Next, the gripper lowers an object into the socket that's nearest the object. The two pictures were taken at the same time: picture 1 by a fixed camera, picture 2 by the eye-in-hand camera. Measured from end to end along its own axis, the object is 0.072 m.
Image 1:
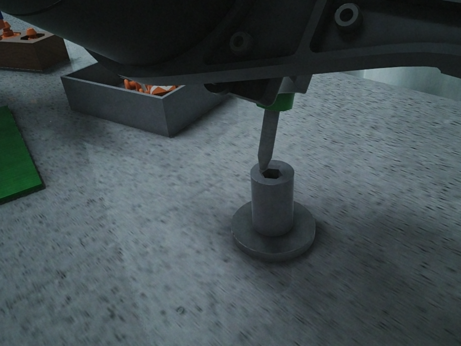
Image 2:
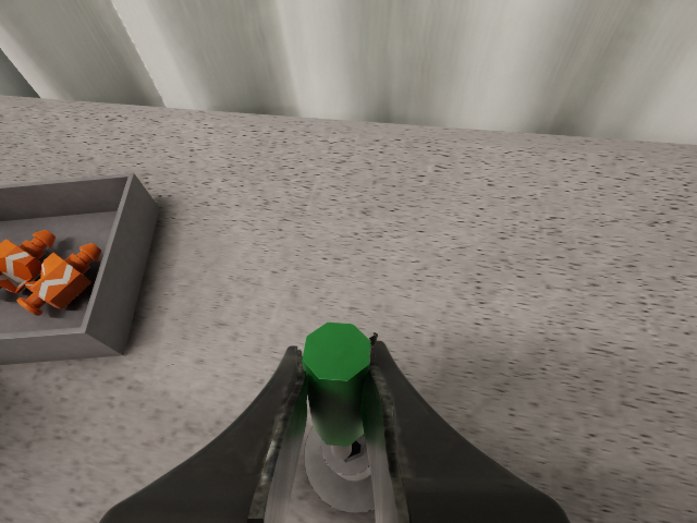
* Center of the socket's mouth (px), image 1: (272, 171)
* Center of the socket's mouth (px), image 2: (349, 442)
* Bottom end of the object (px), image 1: (262, 169)
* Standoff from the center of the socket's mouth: 3.5 mm
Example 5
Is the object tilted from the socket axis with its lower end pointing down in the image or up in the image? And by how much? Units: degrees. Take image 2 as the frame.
Down, 13 deg
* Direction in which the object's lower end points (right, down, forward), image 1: [-0.11, 0.89, 0.44]
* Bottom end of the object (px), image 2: (342, 456)
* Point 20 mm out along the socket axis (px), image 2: (345, 434)
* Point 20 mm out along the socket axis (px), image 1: (271, 136)
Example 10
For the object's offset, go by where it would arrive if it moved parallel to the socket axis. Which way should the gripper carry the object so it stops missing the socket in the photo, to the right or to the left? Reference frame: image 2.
It should carry it to the right.
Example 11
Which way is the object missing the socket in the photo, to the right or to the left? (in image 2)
It's missing it to the left.
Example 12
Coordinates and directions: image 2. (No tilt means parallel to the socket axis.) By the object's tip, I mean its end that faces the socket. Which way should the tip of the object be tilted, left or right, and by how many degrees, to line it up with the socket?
Right, 4 degrees
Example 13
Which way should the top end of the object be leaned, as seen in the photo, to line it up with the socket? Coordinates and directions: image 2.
Left
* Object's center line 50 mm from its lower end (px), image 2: (338, 392)
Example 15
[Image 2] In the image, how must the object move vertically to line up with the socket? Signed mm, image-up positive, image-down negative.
+4.9 mm
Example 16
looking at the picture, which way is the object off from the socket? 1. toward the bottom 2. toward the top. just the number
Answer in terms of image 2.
1
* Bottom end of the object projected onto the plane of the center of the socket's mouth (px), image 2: (342, 457)
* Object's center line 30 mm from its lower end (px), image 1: (272, 110)
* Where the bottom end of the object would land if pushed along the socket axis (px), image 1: (262, 175)
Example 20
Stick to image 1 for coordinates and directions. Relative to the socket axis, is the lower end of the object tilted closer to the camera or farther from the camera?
Closer
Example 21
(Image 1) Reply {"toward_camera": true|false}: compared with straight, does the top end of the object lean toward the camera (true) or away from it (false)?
{"toward_camera": false}
